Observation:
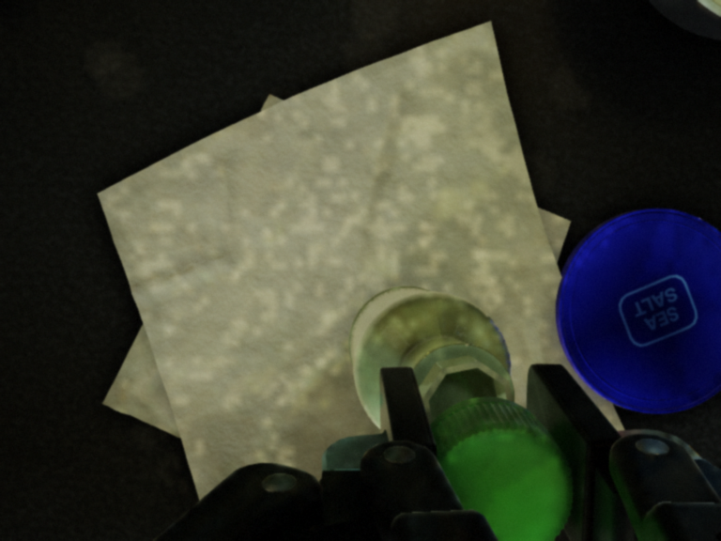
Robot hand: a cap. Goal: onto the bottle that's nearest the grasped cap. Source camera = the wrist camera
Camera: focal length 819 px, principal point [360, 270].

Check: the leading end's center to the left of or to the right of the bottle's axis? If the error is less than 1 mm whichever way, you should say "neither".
left
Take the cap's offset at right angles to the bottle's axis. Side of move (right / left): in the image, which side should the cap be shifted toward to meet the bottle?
Right
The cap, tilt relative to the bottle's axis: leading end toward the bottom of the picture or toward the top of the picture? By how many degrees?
9 degrees up
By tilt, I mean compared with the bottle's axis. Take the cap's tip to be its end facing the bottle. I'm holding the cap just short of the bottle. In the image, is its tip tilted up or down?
Up
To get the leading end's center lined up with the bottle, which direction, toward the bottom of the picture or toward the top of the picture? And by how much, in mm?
6.1 mm up
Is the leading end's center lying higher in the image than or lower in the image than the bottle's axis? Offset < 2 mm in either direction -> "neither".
lower
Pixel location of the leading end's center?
[484, 462]
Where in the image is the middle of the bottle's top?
[469, 409]
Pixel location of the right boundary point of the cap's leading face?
[552, 461]
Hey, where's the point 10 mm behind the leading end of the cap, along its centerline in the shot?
[495, 484]
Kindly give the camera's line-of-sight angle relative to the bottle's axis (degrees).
14
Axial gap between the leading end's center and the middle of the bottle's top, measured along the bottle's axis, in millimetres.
Can't tell exactly when looking along the axis: probably 20 to 39 mm. A look from the side would help.
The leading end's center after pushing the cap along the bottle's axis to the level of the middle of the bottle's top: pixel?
[462, 437]
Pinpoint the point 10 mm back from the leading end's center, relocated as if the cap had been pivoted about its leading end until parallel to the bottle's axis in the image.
[495, 475]
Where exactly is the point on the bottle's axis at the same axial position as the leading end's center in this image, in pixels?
[491, 430]
